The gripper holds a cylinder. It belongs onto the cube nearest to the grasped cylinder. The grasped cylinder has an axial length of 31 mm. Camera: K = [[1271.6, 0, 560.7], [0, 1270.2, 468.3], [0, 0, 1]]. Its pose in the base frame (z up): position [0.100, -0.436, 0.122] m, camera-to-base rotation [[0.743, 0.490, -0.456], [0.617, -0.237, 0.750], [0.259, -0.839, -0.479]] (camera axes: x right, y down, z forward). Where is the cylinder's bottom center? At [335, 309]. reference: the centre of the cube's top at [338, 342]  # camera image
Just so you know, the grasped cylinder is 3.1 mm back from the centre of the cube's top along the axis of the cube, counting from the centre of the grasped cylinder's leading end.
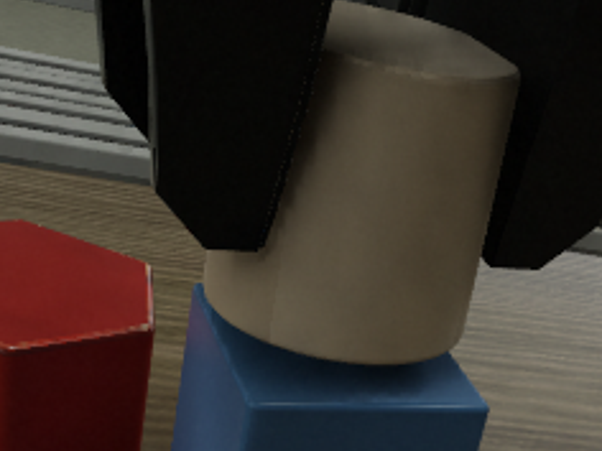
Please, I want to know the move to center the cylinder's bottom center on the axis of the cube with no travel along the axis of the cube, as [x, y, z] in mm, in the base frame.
[1.9, -0.5, 0.0]
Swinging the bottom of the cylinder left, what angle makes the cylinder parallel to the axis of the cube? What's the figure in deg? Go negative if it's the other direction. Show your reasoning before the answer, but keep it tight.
Bottom at [335, 309]
30 mm back along its center line: [382, 40]
If it were straight, that would be at [387, 43]
The difference has a component of 5.3 px left
At about 10.07 px/mm, that's 5.3 / 10.07 = 0.5 mm
Its tail end leans asin(0.5 / 30) = 1° that way, so its bottom points right
So: 1
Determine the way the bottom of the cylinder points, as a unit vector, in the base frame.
[0.03, -0.01, -1.00]
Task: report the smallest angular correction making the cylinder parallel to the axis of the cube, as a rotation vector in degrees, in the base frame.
[0, 2, 0]
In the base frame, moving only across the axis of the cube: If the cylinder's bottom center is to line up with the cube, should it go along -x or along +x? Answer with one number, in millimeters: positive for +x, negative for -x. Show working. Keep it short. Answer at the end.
Move right ≈ 1.0 mm, along [0.72, 0.69, 0.00]
Move to the far side ≈ -1.7 mm, along [-0.69, 0.72, 0.00]
x: 1.0 × 0.72 + -1.7 × -0.69 = 1.9 mm
So: 1.9
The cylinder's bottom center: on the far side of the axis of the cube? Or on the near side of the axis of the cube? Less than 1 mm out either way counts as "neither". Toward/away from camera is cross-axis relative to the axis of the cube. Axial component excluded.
far side
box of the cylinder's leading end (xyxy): [202, 258, 461, 368]
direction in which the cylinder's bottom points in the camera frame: [-0.24, 0.86, 0.46]
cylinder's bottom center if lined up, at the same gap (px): [343, 317]
